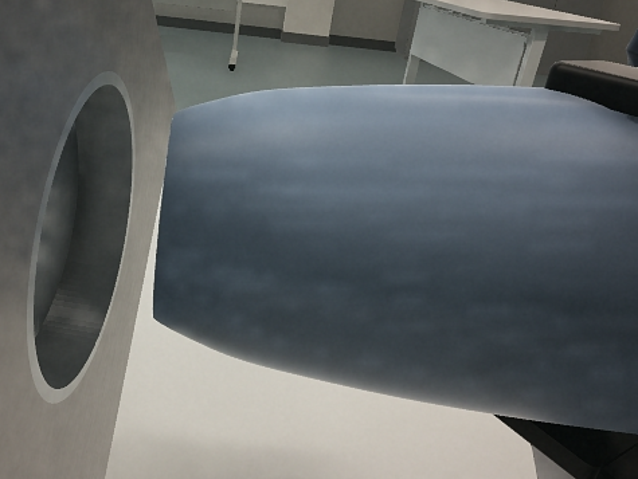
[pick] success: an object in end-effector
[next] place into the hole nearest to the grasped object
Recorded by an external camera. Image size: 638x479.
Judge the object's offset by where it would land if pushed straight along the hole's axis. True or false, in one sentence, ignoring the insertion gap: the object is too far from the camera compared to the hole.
True, it is too far from the camera.
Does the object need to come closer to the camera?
Yes.
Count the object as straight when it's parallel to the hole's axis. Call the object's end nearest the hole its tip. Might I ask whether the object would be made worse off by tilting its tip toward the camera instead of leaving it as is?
Yes
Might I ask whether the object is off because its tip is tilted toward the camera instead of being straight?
Yes
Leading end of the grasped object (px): (163, 214)
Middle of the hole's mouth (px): (93, 233)
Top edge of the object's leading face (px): (174, 111)
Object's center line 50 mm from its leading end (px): (380, 236)
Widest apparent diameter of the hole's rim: 309 px
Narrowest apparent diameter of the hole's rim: 84 px
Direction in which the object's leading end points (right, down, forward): [-0.99, -0.10, -0.03]
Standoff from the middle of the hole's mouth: 12 mm
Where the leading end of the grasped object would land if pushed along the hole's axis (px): (113, 206)
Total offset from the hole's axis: 14 mm
